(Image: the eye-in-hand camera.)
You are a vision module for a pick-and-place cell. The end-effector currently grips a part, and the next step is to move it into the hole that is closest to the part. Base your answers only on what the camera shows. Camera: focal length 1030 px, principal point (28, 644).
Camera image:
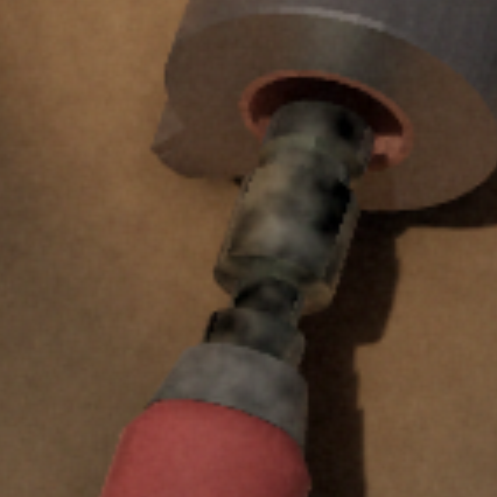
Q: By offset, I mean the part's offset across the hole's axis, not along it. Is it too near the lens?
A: Yes
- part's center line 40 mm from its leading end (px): (236, 392)
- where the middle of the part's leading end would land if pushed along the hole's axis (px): (327, 116)
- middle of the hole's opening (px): (324, 125)
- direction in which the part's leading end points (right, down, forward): [0.32, -0.95, 0.05]
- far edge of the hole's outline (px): (311, 162)

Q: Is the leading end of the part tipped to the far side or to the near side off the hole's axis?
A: far side

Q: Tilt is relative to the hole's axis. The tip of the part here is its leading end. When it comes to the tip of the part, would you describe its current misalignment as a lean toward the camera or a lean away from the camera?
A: Away

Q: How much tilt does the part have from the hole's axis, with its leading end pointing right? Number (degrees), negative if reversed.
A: -1
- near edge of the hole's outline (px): (340, 81)
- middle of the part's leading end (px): (323, 128)
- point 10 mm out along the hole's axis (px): (301, 191)
